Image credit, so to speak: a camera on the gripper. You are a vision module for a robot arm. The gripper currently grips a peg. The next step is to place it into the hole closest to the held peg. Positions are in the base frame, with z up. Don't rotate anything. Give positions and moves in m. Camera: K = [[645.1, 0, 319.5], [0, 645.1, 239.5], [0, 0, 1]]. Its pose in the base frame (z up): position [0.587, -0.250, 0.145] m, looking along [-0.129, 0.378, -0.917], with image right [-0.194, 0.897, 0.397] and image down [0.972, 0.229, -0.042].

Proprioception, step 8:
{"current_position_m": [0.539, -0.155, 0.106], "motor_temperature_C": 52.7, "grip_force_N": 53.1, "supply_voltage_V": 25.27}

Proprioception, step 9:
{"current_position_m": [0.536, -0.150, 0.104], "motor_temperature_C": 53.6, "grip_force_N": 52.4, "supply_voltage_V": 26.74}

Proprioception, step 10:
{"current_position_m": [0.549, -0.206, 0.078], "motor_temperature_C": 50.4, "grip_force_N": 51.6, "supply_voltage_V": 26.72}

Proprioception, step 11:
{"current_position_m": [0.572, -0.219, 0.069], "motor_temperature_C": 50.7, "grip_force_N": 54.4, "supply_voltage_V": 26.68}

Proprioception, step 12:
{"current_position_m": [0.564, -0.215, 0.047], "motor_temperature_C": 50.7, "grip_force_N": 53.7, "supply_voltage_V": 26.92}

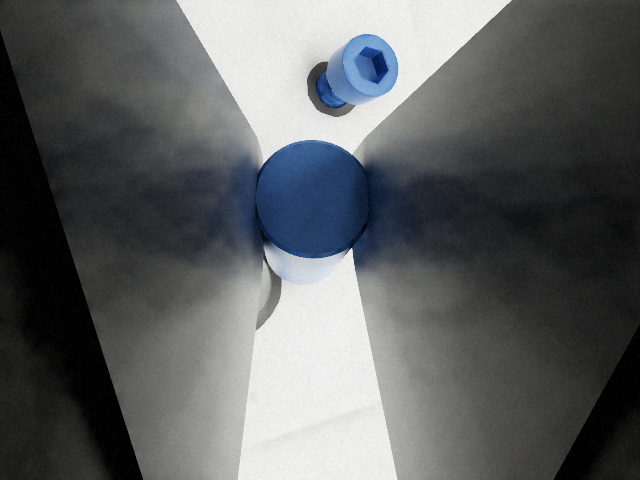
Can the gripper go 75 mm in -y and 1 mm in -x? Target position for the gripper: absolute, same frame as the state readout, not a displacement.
[0.563, -0.290, 0.047]
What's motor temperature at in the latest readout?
50.7 C
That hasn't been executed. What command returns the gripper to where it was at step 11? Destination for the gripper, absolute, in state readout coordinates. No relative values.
[0.572, -0.219, 0.069]
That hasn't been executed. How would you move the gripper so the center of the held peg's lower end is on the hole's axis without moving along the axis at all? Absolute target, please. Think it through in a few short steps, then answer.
Now at [0.564, -0.215, 0.047]
Move by [0.010, -0.012, 0.000]
x: 0.564 + 0.010 = 0.574
y: -0.215 - 0.012 = -0.227
z: 0.047 + 0.000 = 0.047
So: [0.574, -0.227, 0.047]
